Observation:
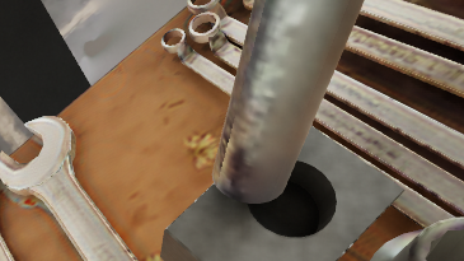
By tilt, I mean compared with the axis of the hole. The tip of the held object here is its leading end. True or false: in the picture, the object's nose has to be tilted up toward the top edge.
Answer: True
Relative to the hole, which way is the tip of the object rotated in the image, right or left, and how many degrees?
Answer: Left, 3 degrees
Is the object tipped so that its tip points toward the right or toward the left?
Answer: Its tip points toward the left.
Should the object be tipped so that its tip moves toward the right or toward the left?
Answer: Its tip should move toward the right.
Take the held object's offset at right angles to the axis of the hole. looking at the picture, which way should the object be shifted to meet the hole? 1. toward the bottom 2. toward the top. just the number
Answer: 1
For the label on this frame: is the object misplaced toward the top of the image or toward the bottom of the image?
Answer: Top
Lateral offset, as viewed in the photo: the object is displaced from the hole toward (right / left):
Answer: Left
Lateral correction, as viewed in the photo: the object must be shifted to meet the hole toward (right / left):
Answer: Right
